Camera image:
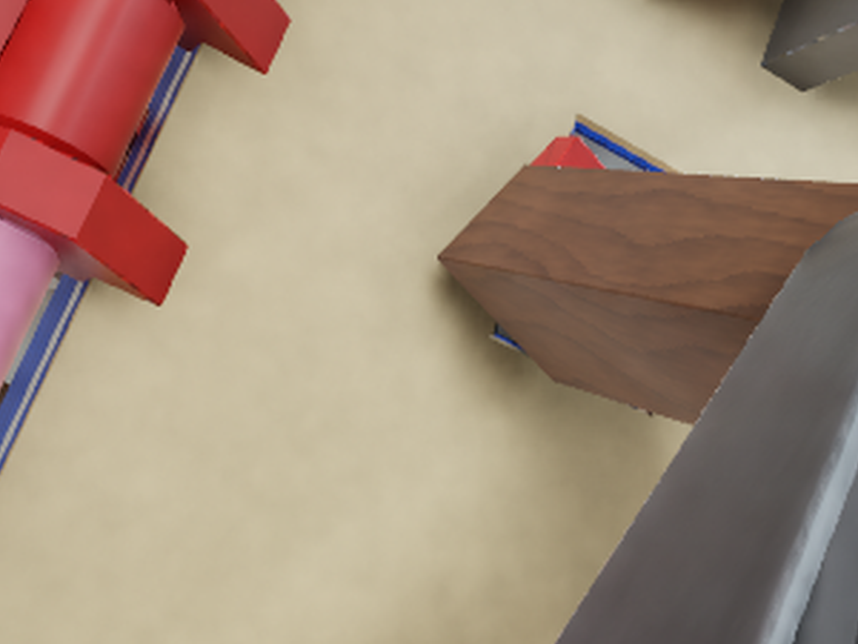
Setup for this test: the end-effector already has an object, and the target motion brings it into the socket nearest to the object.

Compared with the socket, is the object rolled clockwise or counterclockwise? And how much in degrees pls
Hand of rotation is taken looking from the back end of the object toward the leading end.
19 degrees clockwise
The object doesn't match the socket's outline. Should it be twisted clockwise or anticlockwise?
anticlockwise
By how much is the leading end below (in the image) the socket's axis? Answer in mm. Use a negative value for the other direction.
-3
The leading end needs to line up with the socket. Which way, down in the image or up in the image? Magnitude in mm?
3 mm down
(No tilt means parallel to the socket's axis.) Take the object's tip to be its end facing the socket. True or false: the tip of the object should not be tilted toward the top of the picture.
True
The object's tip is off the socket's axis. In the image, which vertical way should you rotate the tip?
Down
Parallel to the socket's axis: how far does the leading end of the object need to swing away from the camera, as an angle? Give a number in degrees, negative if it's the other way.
-5
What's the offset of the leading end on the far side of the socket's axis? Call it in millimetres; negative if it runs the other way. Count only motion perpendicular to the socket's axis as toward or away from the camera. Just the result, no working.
-12
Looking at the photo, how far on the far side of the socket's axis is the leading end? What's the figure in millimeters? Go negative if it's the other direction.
-12
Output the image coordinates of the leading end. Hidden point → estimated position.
[551, 254]
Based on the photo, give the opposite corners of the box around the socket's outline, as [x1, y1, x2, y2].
[492, 115, 726, 414]
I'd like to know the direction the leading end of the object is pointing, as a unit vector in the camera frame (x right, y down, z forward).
[-0.50, -0.10, 0.86]
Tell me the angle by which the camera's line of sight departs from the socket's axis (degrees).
29
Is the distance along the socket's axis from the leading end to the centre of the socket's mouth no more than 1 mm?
no
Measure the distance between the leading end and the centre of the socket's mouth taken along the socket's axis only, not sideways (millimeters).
6
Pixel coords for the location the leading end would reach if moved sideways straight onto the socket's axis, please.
[638, 259]
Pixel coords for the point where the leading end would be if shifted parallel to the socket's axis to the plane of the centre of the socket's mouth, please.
[529, 260]
